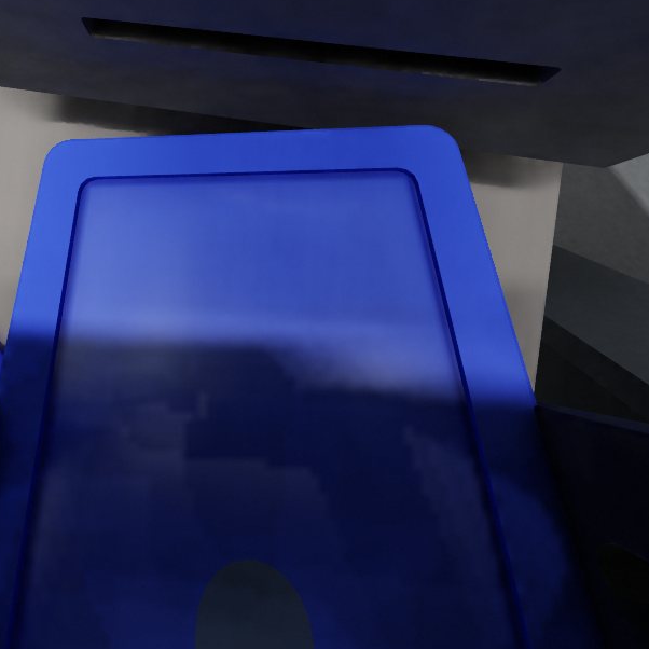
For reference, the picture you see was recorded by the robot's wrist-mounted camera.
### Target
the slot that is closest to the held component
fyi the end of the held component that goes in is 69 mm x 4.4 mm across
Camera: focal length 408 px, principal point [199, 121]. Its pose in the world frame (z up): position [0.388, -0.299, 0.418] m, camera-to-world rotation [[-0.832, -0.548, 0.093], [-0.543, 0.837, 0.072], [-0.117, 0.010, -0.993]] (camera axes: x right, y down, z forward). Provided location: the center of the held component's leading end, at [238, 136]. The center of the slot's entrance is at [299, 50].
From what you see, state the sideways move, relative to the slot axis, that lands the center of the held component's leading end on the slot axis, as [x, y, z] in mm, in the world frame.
[-4.7, -7.7, 11.9]
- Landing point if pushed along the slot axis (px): [246, 83]
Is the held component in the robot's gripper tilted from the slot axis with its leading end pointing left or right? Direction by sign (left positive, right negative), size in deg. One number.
10
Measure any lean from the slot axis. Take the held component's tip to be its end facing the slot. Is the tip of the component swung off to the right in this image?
No.
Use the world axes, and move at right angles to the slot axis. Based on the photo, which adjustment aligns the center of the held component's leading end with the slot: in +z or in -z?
+z
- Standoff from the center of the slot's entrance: 10.6 mm
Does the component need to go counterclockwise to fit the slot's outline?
No
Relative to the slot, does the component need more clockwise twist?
Yes.
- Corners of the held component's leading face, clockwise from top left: [53, 138], [445, 122], [434, 134], [63, 148]
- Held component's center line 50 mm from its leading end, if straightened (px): [183, 490]
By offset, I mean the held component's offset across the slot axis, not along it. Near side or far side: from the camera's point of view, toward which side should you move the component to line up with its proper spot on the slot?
Near side
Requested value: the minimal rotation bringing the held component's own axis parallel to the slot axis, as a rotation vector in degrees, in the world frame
[-7, 1, -9]
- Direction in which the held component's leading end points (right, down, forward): [0.02, -0.88, 0.47]
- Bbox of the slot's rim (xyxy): [79, 16, 565, 86]
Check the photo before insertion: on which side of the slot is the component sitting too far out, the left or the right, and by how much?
The left, 8.0 mm
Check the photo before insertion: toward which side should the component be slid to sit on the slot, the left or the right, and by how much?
The right, 8.0 mm
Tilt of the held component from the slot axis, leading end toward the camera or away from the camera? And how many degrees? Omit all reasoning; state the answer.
Away, 5°
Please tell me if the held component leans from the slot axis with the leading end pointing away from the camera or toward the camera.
Away
